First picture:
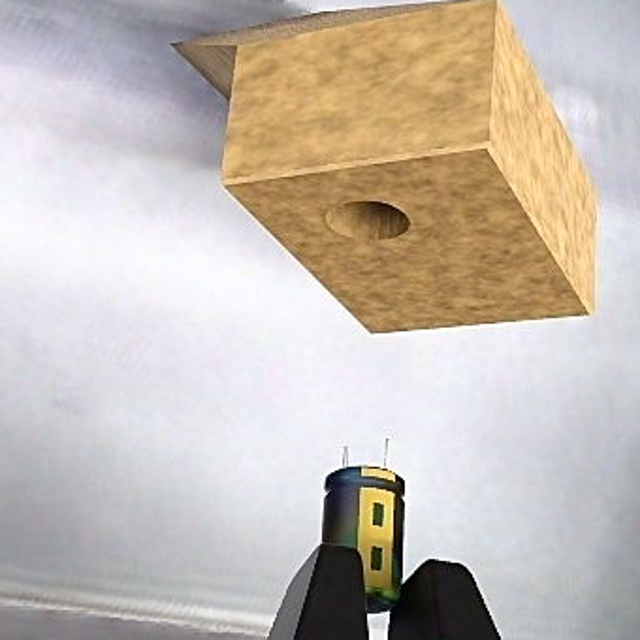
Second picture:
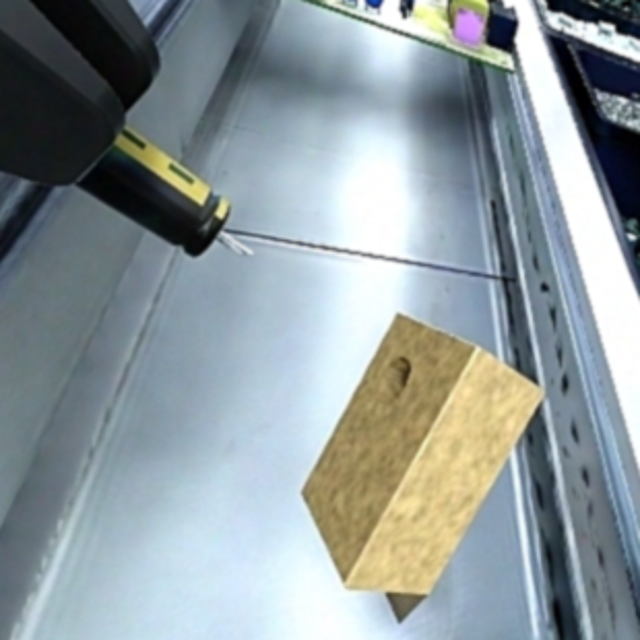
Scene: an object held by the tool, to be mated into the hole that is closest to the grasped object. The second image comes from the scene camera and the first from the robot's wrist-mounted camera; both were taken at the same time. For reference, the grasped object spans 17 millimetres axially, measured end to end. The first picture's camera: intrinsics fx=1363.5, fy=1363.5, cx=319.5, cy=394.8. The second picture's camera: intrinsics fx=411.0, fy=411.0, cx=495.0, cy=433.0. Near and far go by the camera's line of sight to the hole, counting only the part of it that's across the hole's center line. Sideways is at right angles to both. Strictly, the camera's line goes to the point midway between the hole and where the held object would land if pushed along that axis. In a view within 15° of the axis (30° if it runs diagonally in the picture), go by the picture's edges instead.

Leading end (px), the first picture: [366, 442]
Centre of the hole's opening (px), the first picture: [368, 221]
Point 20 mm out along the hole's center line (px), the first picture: [354, 380]
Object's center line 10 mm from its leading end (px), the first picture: [362, 533]
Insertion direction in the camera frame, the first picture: [0.09, -0.94, 0.33]
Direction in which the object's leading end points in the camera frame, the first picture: [0.06, -0.90, 0.43]
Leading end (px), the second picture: [247, 254]
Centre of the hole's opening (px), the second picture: [393, 380]
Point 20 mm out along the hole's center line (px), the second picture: [290, 329]
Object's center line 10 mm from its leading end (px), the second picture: [158, 194]
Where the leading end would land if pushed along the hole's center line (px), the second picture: [422, 355]
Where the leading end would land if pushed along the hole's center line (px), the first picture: [387, 188]
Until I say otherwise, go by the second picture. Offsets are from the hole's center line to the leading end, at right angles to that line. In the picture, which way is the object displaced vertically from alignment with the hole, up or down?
Up
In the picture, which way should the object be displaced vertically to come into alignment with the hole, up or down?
Down
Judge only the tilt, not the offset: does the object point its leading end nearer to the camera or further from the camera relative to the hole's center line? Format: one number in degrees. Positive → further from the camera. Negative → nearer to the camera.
+4
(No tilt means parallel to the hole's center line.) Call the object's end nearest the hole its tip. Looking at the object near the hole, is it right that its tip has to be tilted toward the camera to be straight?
Yes
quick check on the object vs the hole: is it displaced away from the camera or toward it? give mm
toward the camera, 5.5 mm
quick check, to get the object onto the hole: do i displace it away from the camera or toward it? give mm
away from the camera, 5.5 mm
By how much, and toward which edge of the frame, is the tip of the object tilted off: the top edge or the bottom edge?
5° toward the bottom edge
